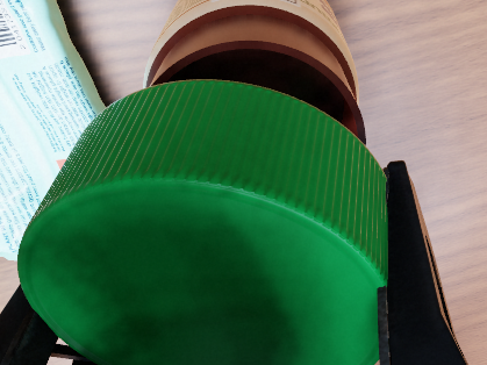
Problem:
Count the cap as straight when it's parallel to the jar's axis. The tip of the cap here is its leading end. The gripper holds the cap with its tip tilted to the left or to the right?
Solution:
The tip is tilted to the right.

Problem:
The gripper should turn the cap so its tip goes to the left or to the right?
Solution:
So the tip goes to the left.

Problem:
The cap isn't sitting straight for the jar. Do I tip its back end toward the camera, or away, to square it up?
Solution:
Toward

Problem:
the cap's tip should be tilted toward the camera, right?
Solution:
no

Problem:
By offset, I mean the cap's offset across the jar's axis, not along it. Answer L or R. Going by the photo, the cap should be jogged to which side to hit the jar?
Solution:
R

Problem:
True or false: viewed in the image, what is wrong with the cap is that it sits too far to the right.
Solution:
False
